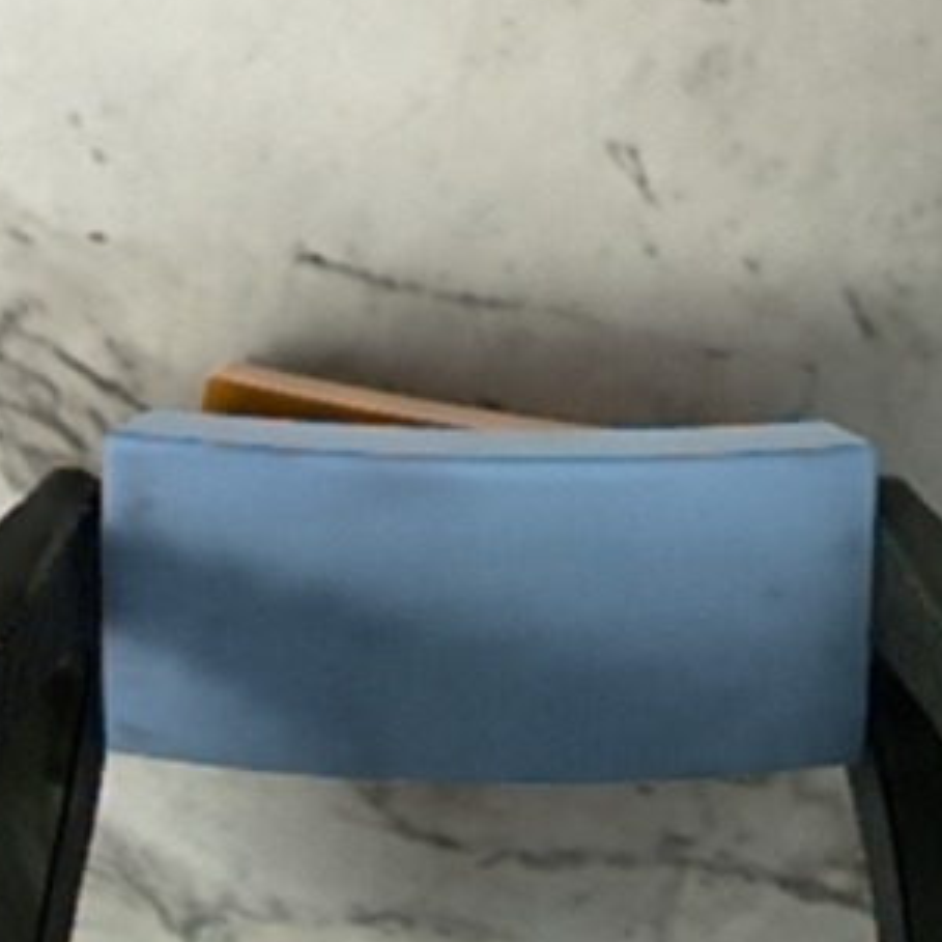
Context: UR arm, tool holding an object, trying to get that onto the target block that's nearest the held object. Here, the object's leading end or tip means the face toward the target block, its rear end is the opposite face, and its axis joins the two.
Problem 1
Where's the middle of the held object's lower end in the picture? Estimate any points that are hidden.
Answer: (486, 580)
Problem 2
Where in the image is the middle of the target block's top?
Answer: (484, 573)
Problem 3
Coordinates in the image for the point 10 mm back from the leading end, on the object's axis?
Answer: (487, 613)
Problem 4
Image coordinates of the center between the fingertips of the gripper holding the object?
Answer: (488, 537)
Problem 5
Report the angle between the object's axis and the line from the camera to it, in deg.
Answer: 16°
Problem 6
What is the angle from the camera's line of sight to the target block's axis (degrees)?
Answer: 17°
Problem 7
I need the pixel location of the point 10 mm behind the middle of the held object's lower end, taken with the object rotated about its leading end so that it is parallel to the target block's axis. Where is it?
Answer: (495, 614)
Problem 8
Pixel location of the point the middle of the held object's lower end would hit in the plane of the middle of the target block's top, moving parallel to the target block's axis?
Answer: (481, 557)
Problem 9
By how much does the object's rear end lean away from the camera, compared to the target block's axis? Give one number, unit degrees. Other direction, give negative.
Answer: -1
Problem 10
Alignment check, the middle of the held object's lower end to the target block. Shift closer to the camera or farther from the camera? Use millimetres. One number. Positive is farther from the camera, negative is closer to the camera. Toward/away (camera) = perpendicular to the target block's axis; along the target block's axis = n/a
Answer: 1.7
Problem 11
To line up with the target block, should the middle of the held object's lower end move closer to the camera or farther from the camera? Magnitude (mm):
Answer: Farther, 1.7 mm
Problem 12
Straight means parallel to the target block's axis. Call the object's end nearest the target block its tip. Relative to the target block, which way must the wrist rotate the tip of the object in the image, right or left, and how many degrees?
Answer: Left, 4 degrees
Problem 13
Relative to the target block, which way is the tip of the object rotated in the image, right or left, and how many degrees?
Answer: Right, 4 degrees
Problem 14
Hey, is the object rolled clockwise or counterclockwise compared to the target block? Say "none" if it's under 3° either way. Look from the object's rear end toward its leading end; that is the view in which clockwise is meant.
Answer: Counterclockwise
